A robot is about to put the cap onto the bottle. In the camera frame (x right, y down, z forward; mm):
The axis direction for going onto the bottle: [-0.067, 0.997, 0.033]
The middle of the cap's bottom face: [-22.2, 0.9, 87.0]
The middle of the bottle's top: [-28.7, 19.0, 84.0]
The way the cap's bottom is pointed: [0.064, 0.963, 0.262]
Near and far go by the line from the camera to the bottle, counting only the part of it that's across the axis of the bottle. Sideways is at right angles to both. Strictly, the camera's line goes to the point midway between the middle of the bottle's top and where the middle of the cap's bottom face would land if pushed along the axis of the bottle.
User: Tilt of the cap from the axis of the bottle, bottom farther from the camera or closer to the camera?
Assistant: farther

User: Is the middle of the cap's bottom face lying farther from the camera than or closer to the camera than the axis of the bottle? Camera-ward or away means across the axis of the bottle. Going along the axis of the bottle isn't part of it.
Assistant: farther

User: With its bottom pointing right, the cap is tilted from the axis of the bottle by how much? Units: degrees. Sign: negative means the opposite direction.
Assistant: 11

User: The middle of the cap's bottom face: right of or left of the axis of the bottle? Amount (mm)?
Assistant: 6.1 mm right
